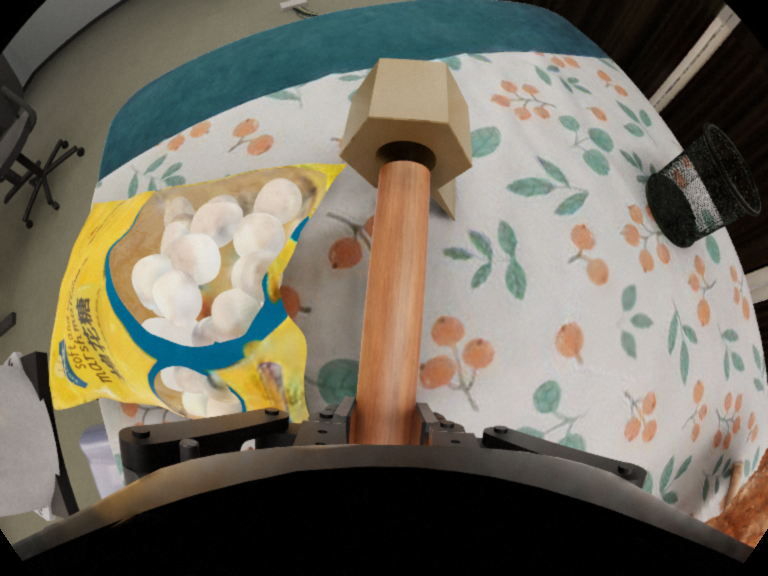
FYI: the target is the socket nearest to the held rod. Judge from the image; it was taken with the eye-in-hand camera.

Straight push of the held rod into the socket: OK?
No. Swing the held rod's rear end 6° nearer to the camera, pivoting on its leading end. Move the held rod 5 mm nearer to the camera. Then slide it straight in.
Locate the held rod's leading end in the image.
(405,173)
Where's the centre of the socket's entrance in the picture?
(405,160)
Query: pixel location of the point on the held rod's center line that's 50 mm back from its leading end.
(398,266)
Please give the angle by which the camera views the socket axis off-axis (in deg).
52°
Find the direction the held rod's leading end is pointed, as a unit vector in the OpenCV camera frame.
[0.08, -0.99, 0.13]
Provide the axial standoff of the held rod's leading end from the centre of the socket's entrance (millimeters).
4 mm
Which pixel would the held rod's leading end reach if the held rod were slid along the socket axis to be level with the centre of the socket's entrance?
(405,166)
